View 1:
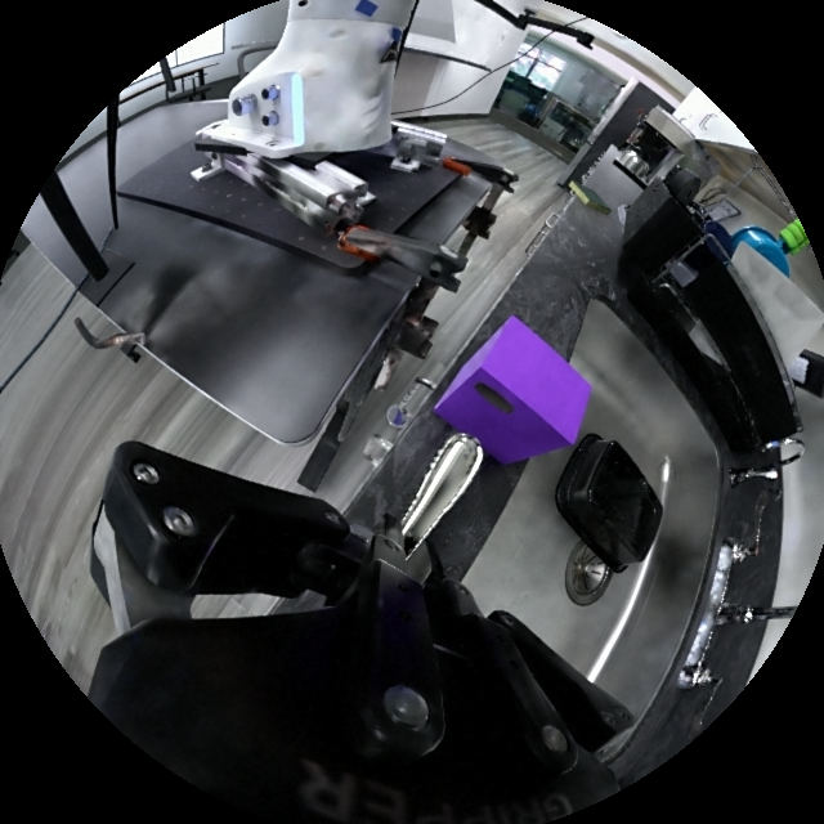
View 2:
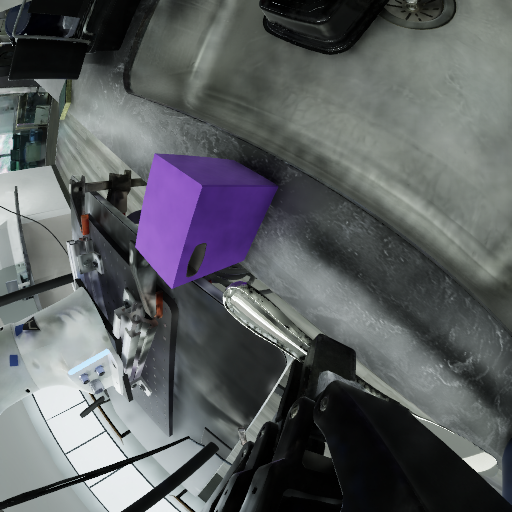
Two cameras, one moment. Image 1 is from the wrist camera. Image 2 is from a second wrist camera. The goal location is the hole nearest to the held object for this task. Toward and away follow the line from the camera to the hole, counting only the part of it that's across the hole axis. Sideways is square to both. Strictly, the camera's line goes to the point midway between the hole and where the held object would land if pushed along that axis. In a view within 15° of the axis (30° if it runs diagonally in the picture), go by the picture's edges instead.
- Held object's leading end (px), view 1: (472, 437)
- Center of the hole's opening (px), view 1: (494, 398)
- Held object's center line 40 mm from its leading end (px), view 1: (424, 510)
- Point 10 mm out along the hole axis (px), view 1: (485, 413)
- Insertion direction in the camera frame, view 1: [0.54, -0.74, 0.39]
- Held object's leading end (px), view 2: (226, 289)
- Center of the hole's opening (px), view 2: (196, 260)
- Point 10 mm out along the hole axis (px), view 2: (207, 271)
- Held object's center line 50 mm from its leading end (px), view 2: (304, 350)
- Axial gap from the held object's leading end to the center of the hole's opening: 2.53 cm
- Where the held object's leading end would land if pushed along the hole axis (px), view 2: (195, 260)
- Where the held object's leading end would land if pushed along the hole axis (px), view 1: (494, 398)

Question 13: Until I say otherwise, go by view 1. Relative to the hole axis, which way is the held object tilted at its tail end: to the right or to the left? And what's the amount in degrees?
Left, 1.5°

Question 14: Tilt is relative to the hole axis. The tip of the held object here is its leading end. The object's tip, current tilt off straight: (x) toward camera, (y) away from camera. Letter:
x

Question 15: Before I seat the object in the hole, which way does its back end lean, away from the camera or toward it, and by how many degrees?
Away from the camera, by 4.0 degrees.
